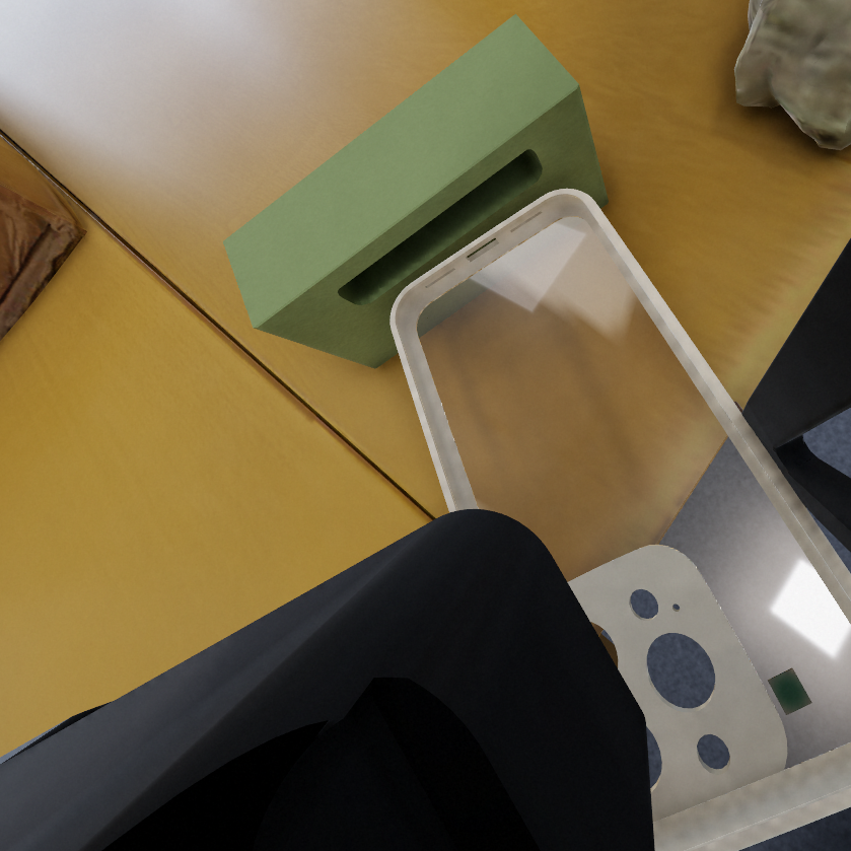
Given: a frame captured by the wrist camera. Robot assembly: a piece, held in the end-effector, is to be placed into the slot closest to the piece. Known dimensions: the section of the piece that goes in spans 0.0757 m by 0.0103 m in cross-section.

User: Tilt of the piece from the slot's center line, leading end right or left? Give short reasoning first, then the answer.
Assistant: Leading end at (479, 245)
50 mm back along its center line: (540, 371)
If it were straight, that would be at (557, 368)
The difference has a component of 15.5 px left
At about 3.55 px/mm, that's 15.5 / 3.55 = 4.4 mm
Its back end leans asin(4.4 / 50) = 5° that way, so its leading end points right
Answer: Right
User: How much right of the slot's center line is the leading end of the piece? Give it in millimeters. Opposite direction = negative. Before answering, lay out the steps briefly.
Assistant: Leading end at (479, 245), slot at (441, 232)
Gap along the axis ≈ 11.9 mm
Pushed straight in, it lands at (464, 220)
Its miss has a component of 25.2 px right
Scale that way ≈ 3.0 px/mm
Offset = 25.2 / 3.0 = 8.4 mm
Answer: +8.4
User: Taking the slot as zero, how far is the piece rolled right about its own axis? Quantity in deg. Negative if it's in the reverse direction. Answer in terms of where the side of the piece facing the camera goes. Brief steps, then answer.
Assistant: Across its leading end, its midline runs from (404, 295) to (559, 193)
Matched to the slot, that would run from (403, 294) to (560, 194)
So it's rolled about 1° left
Answer: -1
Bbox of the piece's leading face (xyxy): [395, 183, 563, 301]
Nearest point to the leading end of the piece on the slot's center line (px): (457, 258)
